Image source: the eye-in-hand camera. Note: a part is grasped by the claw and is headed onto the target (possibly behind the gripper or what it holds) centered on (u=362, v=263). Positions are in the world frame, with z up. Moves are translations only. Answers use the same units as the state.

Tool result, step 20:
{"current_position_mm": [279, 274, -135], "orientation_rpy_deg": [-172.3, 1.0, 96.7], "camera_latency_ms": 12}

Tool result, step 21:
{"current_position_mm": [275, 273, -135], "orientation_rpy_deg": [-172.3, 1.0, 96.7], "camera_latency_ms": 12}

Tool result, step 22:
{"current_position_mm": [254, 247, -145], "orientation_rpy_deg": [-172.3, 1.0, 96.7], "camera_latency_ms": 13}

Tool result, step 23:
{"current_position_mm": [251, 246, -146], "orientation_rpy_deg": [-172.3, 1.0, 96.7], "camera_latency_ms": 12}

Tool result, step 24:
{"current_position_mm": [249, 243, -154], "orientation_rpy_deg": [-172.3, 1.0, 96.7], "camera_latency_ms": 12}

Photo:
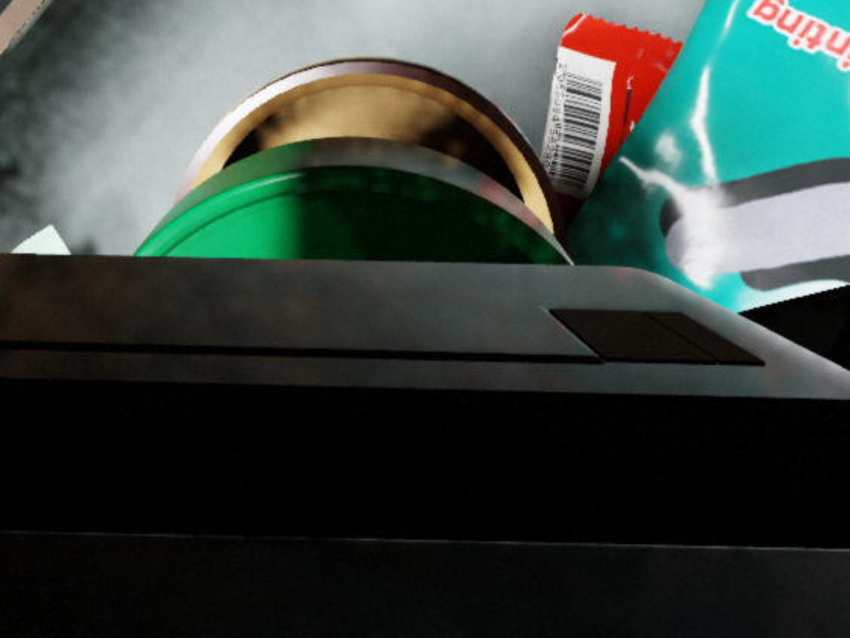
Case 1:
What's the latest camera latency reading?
12 ms
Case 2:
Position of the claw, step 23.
[251, 246, -146]
